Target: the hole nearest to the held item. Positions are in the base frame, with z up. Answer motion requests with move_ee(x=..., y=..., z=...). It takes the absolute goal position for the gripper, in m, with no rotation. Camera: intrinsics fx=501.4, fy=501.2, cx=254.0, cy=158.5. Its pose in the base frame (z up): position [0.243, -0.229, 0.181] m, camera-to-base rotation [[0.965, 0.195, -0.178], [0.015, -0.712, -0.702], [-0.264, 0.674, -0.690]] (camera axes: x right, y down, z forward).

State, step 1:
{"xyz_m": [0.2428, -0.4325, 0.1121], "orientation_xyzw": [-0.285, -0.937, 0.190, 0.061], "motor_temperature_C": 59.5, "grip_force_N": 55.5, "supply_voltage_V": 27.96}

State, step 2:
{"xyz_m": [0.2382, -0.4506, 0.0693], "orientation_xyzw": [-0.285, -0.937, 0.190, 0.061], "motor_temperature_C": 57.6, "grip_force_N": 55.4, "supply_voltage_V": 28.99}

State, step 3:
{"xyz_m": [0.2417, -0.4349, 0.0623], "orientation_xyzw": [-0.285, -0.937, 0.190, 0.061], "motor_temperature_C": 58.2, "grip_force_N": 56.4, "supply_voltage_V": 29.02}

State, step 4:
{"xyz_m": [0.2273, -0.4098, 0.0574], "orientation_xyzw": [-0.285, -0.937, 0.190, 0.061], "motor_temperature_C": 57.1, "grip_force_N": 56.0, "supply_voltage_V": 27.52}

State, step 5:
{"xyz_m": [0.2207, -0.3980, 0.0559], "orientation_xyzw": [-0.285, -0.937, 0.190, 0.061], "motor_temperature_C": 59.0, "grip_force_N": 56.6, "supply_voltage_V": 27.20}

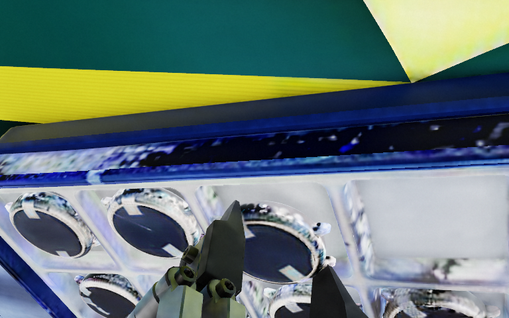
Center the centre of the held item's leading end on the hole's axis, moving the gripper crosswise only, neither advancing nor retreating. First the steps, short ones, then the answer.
Now at [0.2207, -0.3980, 0.0559]
Move by [0.0001, -0.0023, 0.0000]
x: 0.2207 + 0.0001 = 0.2208
y: -0.3980 - 0.0023 = -0.4003
z: 0.0559 + 0.0000 = 0.0559
=> move_ee(x=0.2208, y=-0.4003, z=0.0559)
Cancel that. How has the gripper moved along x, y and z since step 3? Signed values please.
[-0.0210, 0.0369, -0.0064]
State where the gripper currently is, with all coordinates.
[0.2207, -0.3980, 0.0559]
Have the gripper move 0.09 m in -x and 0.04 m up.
move_ee(x=0.1307, y=-0.3980, z=0.0959)
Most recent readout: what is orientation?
[-0.285, -0.937, 0.190, 0.061]
